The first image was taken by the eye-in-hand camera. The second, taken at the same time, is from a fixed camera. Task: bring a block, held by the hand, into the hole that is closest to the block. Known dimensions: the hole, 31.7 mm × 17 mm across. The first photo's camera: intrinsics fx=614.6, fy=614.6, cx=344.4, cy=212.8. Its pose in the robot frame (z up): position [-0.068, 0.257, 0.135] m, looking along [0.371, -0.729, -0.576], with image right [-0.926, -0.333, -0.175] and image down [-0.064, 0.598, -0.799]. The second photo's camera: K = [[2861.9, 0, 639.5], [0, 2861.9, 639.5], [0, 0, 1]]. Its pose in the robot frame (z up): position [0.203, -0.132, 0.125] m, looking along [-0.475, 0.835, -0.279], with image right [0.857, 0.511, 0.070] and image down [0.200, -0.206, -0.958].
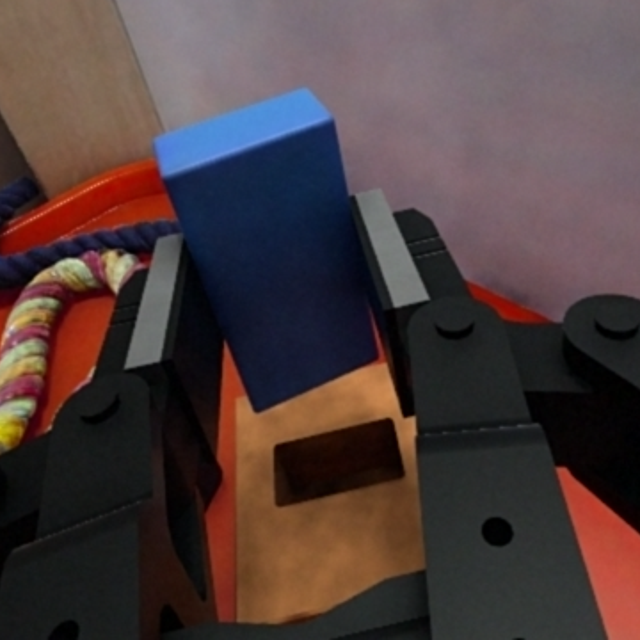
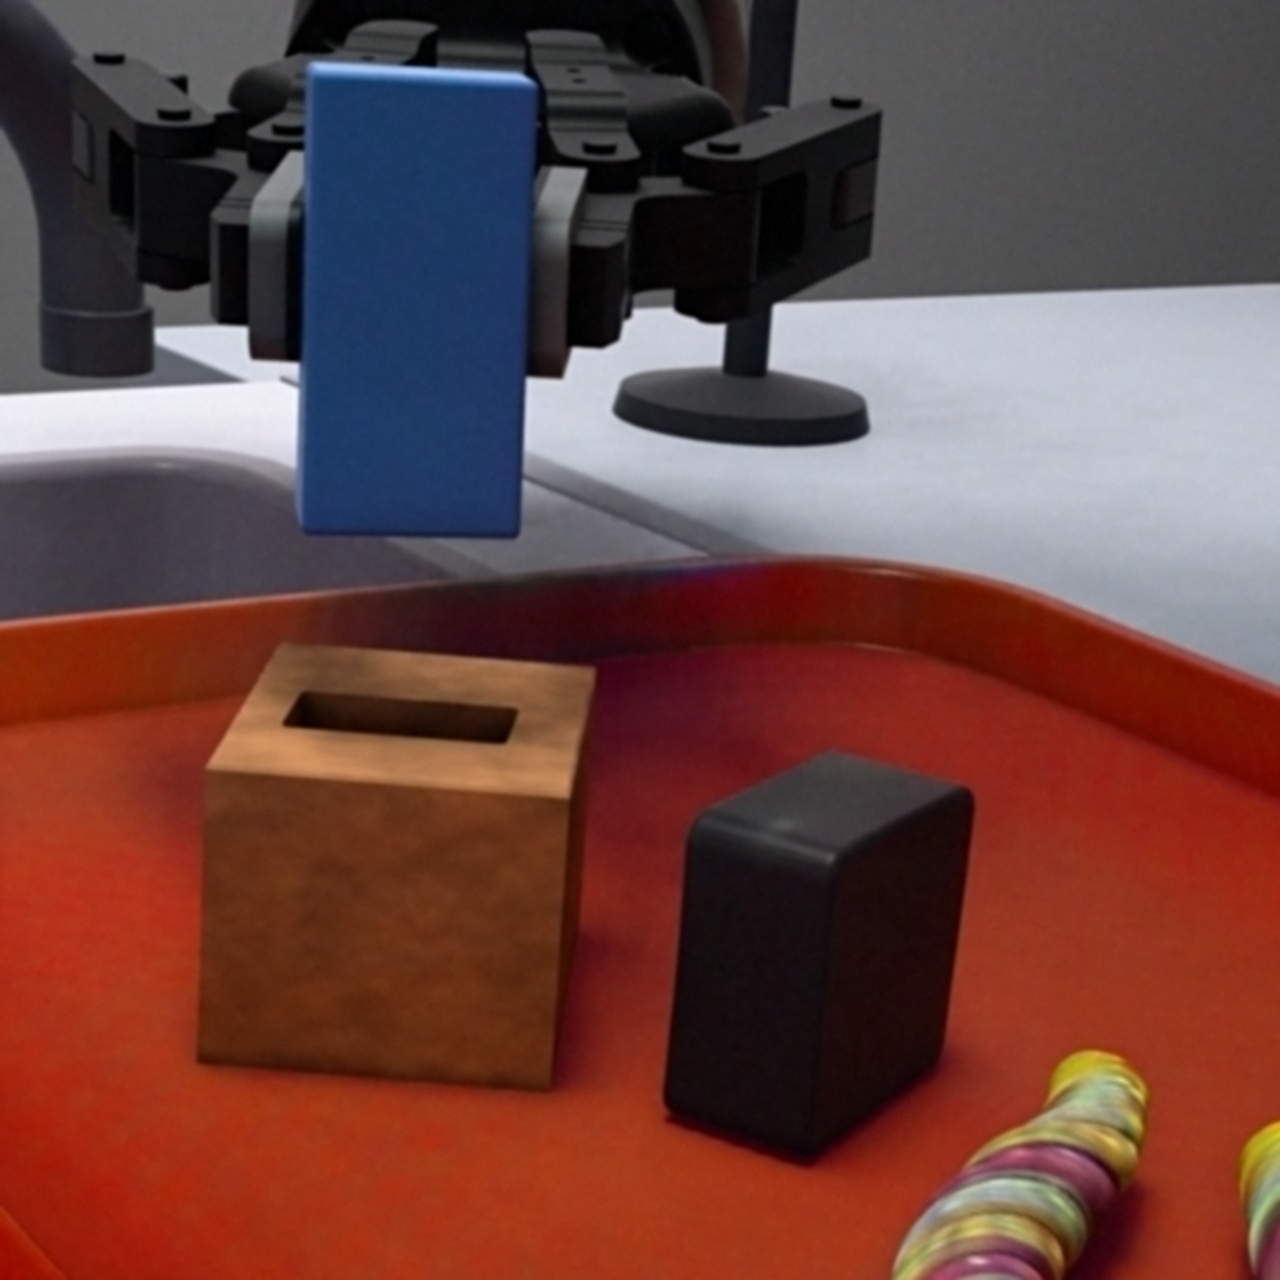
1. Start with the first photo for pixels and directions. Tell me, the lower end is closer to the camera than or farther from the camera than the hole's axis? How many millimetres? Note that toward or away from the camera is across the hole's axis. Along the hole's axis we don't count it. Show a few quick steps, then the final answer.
The first photo: lower end at (309,364), hole at (336,460)
The second photo: lower end at (407,525), hole at (402,717)
Let g be the gap along the axis, d the offset away from the first photo's camera, and s the offset to the right in the first photo
s ≈ 0.8 mm
In the first photo it looks 20.9 mm out along the axis: 0.56 g + 0.83 d = 20.9
In the second photo it looks 26.0 mm out along the axis: 0.95 g - 0.31 d - 0.01 s = 26.0
Solving: g = 29.2 mm, d = 5.5 mm
So: Farther, 5.5 mm

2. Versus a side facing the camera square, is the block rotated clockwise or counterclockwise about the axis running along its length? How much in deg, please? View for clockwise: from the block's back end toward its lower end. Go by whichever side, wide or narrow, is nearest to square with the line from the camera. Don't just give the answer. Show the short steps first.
Across its lower end, its midline runs from (247,391) to (369,338)
Square to the camera, that would run from (245,386) to (371,343)
So it's rolled about 6° counterclockwise
So: Counterclockwise, 6 deg

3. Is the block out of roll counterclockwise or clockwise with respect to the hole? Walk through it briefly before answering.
Across its lower end, its midline runs from (247,391) to (369,338)
Matched to the hole, that would run from (244,379) to (373,349)
So it's rolled about 14° counterclockwise
So: Counterclockwise

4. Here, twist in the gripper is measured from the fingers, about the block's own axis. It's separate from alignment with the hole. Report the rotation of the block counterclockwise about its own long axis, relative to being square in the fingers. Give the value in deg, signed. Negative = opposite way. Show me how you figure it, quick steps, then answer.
Across its lower end, its midline runs from (247,391) to (369,338)
Square in the fingers, that would run from (244,380) to (373,349)
So it's rolled about 13° counterclockwise
So: 13
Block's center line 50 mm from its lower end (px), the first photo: (251,179)
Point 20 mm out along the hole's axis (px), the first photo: (320,410)
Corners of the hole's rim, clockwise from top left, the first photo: (272,445), (392,416), (407,477), (275,508)
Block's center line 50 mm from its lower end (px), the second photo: (424,155)
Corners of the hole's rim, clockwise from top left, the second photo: (300,690), (519,708), (508,745), (280,726)
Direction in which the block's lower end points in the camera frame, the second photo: [-0.07, 0.96, 0.28]
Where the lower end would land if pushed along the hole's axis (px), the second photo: (397,729)
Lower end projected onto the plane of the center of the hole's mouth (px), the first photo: (333,440)

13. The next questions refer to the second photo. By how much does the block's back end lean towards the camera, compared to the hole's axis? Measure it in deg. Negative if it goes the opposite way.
0
